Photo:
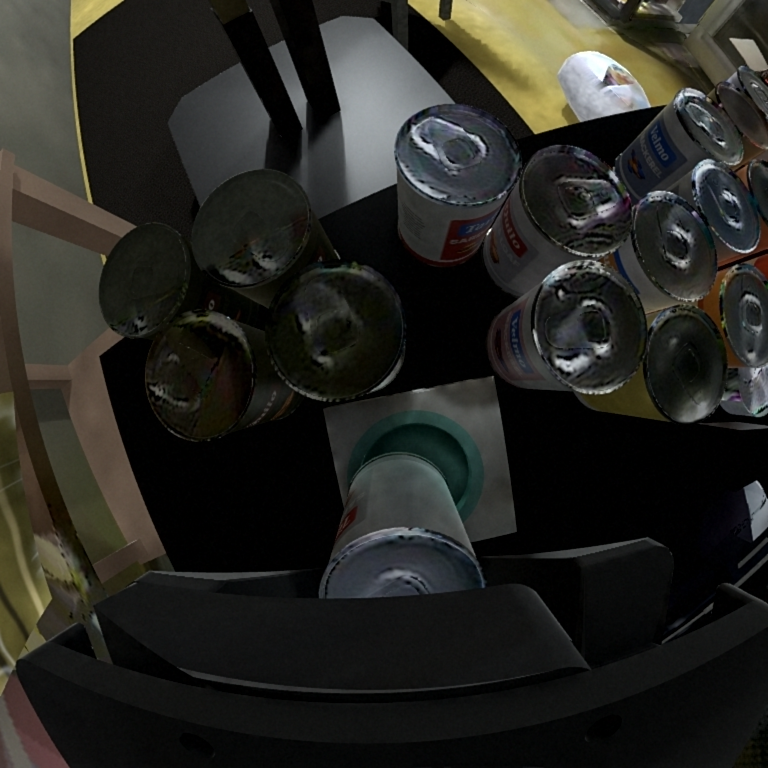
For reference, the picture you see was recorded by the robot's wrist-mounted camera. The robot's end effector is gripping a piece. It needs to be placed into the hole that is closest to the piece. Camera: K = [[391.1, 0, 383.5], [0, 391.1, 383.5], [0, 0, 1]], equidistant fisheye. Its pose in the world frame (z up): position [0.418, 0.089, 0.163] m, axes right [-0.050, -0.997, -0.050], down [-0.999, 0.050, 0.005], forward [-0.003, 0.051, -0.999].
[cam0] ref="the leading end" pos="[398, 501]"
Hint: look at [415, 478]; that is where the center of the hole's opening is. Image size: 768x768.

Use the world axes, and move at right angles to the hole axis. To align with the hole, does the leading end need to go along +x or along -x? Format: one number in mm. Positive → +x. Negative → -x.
10.2
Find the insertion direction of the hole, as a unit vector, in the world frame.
[0.00, 0.00, -1.00]
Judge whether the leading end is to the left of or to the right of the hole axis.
left
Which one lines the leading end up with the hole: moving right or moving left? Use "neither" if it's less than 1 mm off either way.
right
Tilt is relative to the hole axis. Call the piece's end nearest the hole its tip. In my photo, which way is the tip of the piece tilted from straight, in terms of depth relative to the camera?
Toward the camera
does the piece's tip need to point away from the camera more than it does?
yes
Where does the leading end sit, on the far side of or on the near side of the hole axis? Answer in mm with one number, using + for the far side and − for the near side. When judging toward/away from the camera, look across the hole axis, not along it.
10.3
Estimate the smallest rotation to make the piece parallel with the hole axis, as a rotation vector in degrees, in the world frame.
[-2, 5, 0]
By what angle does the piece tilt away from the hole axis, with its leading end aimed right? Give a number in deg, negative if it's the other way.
-2
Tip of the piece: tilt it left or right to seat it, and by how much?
Right by 2°
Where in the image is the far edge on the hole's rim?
[417, 531]
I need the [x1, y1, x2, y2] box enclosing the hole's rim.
[359, 422, 471, 531]
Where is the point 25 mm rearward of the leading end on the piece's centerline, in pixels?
[399, 521]
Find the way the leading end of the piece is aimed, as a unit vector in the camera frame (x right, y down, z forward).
[0.02, -0.09, 1.00]
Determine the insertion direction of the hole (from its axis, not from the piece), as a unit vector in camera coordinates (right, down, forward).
[0.05, -0.01, 1.00]
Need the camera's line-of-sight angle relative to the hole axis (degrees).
14
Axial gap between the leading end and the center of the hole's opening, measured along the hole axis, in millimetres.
Unclear when looking along the axis: probably 0 to 14 mm. A side view would settle it.
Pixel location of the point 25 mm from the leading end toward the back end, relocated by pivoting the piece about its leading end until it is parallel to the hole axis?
[398, 517]
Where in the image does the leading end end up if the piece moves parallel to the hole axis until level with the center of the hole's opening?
[398, 498]
